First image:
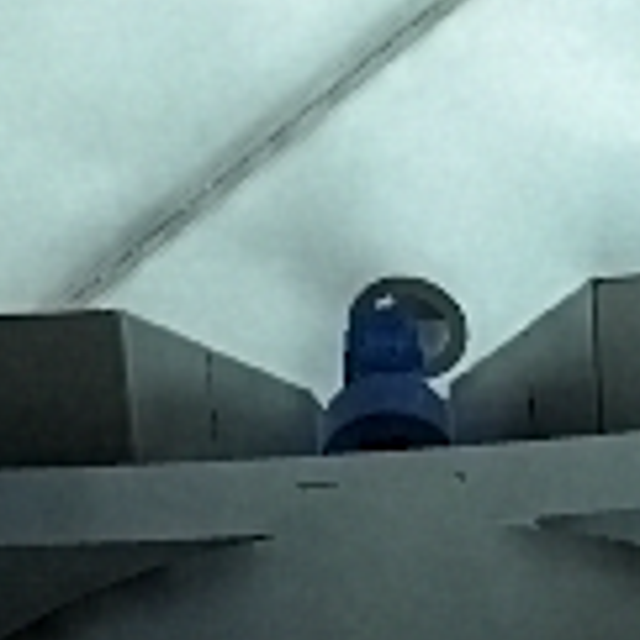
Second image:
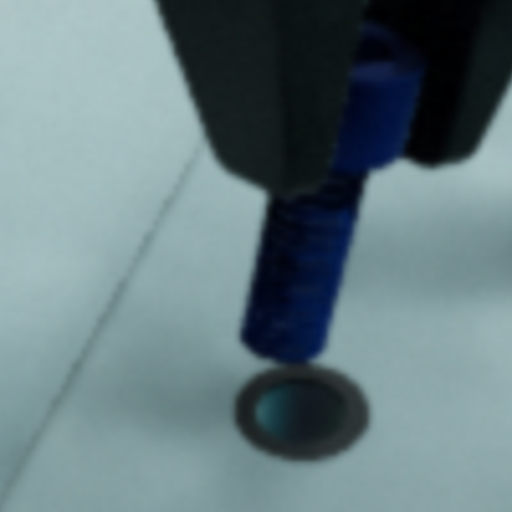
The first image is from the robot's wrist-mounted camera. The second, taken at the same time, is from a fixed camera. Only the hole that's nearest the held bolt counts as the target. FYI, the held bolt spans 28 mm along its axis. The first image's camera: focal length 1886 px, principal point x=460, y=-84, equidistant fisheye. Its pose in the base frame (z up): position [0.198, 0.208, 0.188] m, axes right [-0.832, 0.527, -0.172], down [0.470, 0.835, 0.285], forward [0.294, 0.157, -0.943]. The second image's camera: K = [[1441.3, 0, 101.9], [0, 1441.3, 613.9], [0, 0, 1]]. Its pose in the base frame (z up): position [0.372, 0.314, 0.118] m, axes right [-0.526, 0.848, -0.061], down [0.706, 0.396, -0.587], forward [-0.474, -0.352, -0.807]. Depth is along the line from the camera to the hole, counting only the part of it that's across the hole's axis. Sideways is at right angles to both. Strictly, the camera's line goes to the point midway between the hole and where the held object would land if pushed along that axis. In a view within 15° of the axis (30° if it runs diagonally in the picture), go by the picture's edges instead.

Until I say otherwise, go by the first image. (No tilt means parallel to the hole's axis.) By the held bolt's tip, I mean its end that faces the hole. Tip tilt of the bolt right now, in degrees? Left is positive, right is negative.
+10°
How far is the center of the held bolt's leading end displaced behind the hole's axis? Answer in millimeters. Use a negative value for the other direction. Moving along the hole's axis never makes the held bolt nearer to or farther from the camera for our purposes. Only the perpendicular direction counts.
-2
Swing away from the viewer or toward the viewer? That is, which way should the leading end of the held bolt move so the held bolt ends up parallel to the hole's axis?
toward
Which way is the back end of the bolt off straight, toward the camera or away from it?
Toward the camera, by 9°.
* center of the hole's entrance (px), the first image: x=407, y=329
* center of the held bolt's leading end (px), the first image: x=383, y=340
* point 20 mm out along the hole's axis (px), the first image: x=367, y=427
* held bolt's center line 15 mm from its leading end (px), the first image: x=386, y=405
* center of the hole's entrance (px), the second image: x=301, y=410
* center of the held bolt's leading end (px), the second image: x=281, y=342
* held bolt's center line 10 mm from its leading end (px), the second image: x=303, y=248
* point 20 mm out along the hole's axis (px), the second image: x=313, y=248
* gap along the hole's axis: 7 mm
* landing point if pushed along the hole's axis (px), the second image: x=278, y=397
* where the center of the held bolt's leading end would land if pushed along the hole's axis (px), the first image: x=398, y=307
